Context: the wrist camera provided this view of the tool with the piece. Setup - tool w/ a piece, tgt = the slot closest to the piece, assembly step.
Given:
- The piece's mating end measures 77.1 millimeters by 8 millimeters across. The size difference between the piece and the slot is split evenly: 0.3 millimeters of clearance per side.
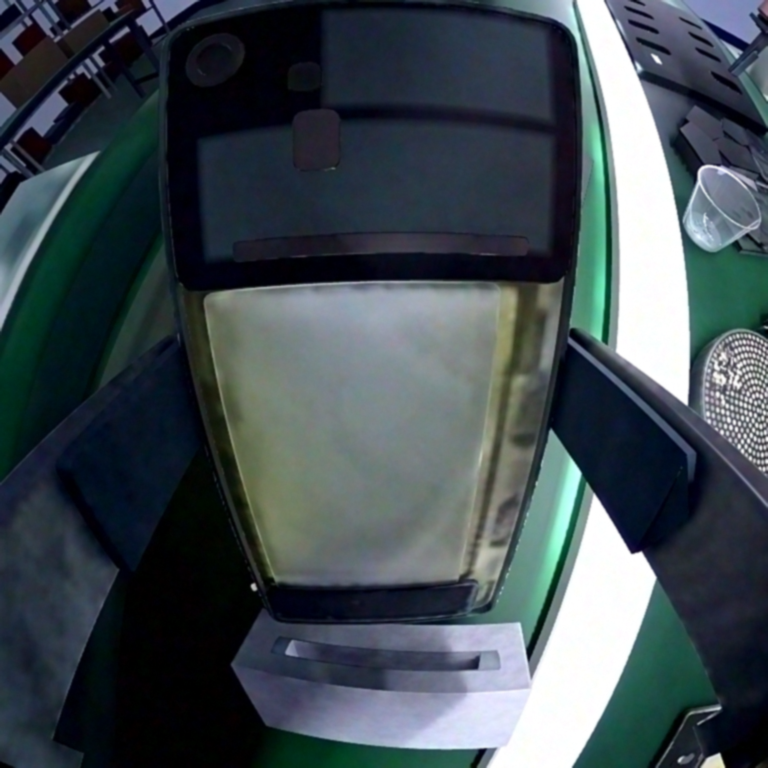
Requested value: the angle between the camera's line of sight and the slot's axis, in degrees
35.7 degrees
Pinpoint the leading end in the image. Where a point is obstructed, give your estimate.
(383, 615)
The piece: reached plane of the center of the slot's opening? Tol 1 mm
no
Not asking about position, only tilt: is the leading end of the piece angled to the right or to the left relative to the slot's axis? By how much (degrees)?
left, 1.4 degrees
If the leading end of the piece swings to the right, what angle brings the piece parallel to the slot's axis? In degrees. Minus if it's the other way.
+1.4
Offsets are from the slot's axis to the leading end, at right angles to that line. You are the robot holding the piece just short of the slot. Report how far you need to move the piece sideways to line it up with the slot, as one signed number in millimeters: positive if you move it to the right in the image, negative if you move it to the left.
-1.7 mm
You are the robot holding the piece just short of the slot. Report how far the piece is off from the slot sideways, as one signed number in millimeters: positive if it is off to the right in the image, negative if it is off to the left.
+1.7 mm
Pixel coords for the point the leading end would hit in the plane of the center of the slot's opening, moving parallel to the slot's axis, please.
(386, 658)
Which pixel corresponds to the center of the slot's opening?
(382, 659)
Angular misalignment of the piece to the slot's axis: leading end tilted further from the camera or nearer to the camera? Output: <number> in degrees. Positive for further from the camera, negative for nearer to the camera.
+13.0
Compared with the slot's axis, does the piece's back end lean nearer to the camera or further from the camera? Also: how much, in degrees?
nearer, 13.0 degrees
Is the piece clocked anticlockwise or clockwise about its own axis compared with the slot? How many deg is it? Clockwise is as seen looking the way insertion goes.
anticlockwise, 9.9 degrees
